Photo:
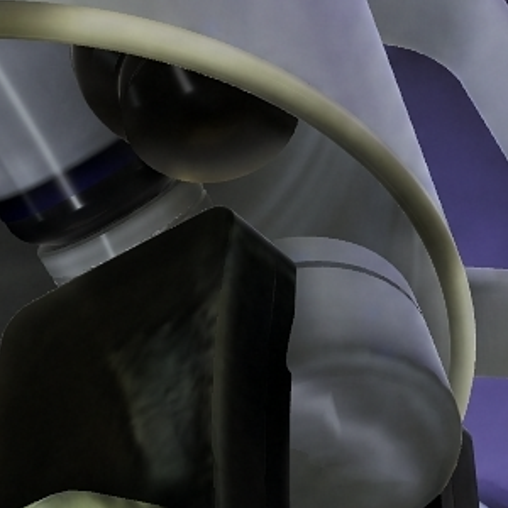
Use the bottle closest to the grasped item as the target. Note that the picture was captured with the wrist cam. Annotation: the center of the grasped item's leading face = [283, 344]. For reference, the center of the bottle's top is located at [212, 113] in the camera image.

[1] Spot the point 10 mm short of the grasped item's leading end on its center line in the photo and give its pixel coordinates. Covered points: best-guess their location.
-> [312, 435]

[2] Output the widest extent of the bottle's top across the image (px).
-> 179

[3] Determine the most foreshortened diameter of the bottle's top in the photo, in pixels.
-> 143

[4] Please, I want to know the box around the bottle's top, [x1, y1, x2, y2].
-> [122, 38, 301, 183]

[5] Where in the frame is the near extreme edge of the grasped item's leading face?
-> [261, 238]

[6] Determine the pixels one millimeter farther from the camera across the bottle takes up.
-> 9.0

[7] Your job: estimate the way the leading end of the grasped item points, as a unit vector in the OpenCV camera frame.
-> [-0.25, -0.61, 0.75]

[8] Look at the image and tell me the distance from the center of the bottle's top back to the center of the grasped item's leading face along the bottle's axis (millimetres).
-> 28.4

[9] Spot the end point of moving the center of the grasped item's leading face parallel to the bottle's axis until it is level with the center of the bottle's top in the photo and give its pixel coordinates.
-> [235, 124]

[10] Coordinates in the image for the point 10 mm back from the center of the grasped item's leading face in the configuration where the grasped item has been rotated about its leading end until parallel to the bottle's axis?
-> [305, 442]

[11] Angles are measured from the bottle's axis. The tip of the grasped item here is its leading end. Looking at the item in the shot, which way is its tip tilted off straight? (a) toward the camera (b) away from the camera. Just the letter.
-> b

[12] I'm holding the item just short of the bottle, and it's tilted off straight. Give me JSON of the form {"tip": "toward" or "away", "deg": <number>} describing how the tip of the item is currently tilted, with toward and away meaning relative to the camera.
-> {"tip": "away", "deg": 3}

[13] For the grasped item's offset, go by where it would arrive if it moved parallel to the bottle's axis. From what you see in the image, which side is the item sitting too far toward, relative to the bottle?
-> The right

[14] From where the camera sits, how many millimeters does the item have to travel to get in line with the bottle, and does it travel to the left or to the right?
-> 1.8 mm, to the left

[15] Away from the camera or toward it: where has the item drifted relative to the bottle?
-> Away from it

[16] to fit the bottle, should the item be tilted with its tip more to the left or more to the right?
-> right

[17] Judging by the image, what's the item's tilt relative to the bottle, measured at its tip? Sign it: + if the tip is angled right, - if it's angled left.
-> -3°

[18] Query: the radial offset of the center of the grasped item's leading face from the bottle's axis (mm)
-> 2.5
